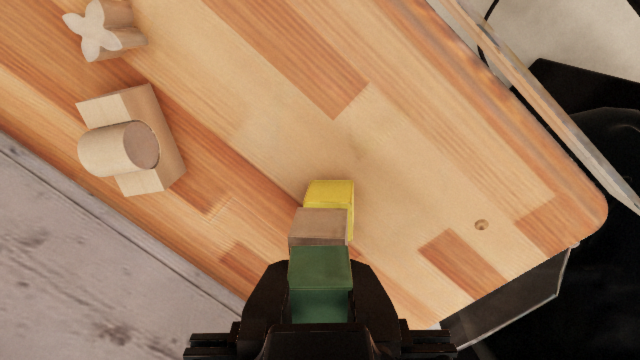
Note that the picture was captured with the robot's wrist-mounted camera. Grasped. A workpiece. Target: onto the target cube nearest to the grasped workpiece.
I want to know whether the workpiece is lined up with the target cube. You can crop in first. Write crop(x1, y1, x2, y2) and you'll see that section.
crop(230, 200, 370, 340)
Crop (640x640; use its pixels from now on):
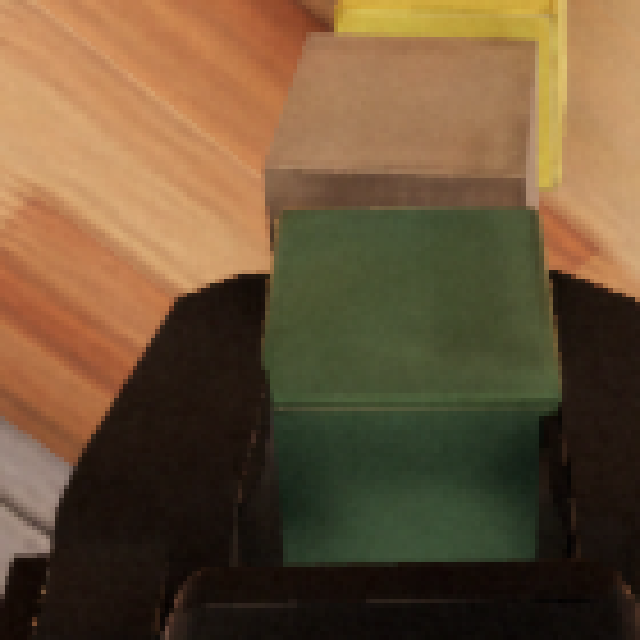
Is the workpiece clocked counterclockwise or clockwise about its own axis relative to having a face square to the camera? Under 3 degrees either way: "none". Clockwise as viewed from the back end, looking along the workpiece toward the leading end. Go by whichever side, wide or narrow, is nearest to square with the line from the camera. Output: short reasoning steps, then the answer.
Across its leading end, its midline runs from (282, 304) to (537, 302)
Square to the camera, that would run from (282, 304) to (537, 303)
So it's rolled about 0°
=> none
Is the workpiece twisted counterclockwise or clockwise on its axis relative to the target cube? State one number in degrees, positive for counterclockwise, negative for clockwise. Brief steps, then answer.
Across its leading end, its midline runs from (282, 304) to (537, 302)
Matched to the target cube, that would run from (282, 307) to (537, 299)
So it's rolled about 2° clockwise
=> -2
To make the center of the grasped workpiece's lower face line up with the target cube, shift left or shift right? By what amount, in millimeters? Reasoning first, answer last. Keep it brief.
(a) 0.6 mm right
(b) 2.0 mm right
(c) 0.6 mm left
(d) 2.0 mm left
Leading end at (409, 303), target cube at (397, 276)
Gap along the axis ≈ 4.0 mm
Pushed straight on, it lands at (414, 279)
Its miss has a component of 17.1 px right
Scale that way ≈ 8.68 px/mm
Offset = 17.1 / 8.68 = 2.0 mm
=> d
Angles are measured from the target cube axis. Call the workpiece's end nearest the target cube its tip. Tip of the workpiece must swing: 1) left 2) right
2
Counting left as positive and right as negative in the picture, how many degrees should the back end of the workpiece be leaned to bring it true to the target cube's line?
7°
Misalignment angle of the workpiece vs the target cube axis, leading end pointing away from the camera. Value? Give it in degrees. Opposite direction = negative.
-1
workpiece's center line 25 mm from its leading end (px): (410, 482)
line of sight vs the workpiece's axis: 43 degrees
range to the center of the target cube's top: 17.9 cm
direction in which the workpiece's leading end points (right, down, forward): [0.00, -0.47, 0.88]
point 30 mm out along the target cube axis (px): (357, 479)
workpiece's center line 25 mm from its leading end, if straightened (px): (378, 476)
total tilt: 7 degrees
